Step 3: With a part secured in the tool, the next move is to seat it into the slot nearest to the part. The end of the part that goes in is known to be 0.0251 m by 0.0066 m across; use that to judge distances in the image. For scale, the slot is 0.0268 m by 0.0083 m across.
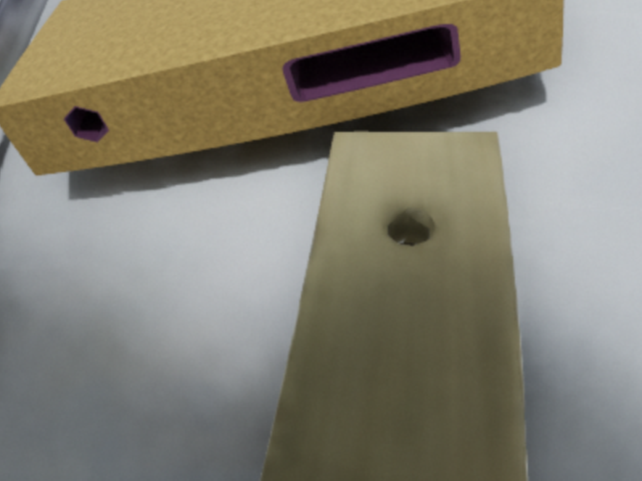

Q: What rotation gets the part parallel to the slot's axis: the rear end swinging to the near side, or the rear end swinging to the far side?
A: far side

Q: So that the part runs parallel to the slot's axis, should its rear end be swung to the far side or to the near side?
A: far side

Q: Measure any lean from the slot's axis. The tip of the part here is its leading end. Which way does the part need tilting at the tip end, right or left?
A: Left

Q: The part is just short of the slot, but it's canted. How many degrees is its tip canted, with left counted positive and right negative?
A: -10°

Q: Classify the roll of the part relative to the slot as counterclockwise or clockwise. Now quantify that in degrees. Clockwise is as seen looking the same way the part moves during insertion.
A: 9° clockwise

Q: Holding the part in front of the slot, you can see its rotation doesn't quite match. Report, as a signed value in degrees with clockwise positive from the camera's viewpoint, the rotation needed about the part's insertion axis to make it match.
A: -9 degrees

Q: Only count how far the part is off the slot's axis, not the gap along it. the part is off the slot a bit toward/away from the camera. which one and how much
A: away, 8 mm

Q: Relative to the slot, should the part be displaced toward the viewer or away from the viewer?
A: Toward the viewer
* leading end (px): (416, 144)
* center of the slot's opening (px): (373, 63)
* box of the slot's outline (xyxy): [287, 23, 454, 100]
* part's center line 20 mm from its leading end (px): (415, 240)
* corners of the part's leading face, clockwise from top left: (334, 125), (499, 127), (494, 160), (336, 157)
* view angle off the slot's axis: 36°
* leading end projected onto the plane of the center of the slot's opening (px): (401, 94)
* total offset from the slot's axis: 8 mm
